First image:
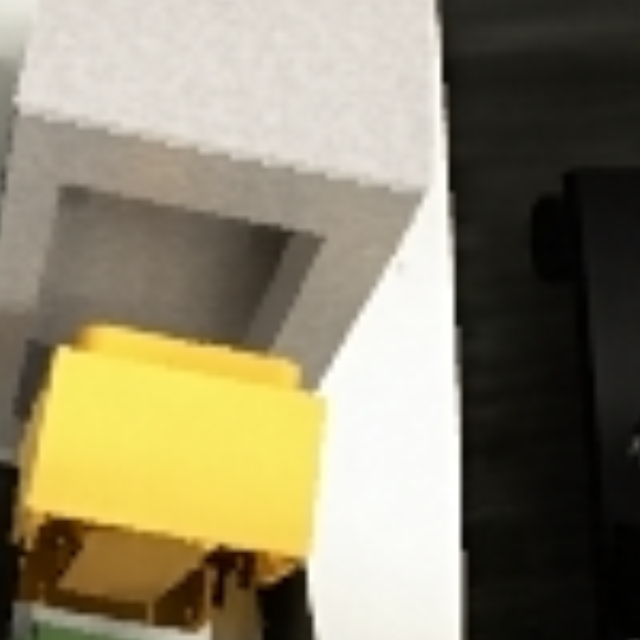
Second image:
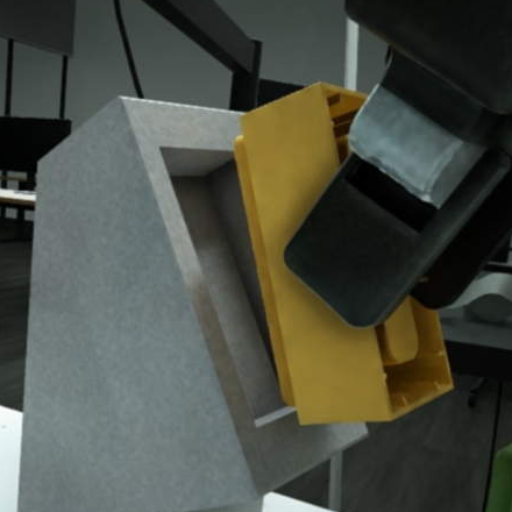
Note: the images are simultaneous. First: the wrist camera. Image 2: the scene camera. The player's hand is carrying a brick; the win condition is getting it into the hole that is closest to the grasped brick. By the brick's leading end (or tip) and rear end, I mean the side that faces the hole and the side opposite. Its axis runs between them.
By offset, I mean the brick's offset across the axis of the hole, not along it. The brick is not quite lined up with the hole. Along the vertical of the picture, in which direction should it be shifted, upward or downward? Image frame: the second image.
Upward
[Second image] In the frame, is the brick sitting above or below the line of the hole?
Below
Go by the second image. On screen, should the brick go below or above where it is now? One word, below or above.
above
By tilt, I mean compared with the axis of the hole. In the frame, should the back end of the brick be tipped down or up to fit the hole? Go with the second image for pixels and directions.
up
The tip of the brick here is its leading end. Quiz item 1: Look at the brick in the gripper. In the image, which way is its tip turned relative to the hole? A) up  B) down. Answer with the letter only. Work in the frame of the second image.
A
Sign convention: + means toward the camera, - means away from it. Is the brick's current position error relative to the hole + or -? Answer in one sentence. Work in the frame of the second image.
The error is -.
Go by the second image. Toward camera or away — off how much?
1.7 mm away from the camera.
